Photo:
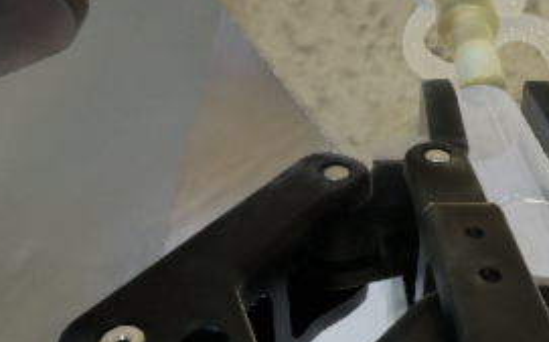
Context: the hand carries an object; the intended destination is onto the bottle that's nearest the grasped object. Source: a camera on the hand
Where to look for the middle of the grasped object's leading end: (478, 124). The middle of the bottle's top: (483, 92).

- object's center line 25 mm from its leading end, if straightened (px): (494, 199)
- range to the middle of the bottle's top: 18.4 cm
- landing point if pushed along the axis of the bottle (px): (473, 100)

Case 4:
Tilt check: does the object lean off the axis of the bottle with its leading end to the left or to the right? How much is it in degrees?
left, 5°
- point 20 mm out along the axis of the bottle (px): (495, 145)

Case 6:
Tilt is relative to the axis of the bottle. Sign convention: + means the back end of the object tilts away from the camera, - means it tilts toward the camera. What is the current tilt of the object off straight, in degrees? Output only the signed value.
-20

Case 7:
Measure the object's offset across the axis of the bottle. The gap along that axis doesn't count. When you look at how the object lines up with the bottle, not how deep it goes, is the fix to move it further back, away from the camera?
No

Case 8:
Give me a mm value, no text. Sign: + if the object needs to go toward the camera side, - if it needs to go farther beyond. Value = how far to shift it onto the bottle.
2.1
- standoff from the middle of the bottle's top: 9.3 mm
